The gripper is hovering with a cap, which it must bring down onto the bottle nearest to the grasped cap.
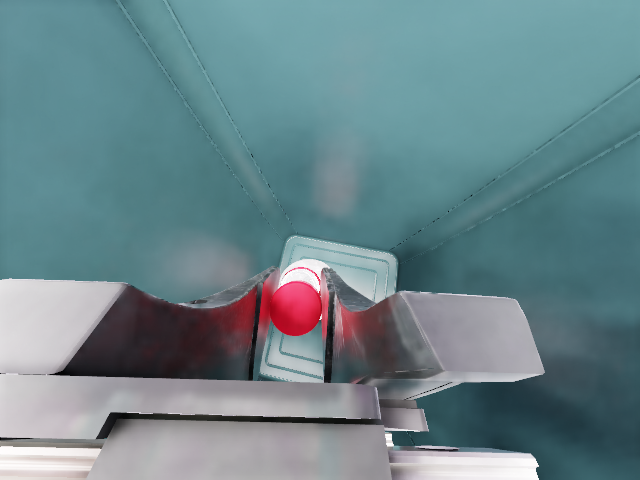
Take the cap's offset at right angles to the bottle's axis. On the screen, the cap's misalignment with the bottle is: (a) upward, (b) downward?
(b) downward
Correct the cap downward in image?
No
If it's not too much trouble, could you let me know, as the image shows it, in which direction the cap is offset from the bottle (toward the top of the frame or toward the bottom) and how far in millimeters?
Toward the bottom of the frame, 11 mm
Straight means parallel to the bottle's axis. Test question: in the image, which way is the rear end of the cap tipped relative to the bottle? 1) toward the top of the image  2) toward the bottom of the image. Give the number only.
2
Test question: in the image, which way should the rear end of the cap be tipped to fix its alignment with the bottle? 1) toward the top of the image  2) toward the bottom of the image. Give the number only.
1
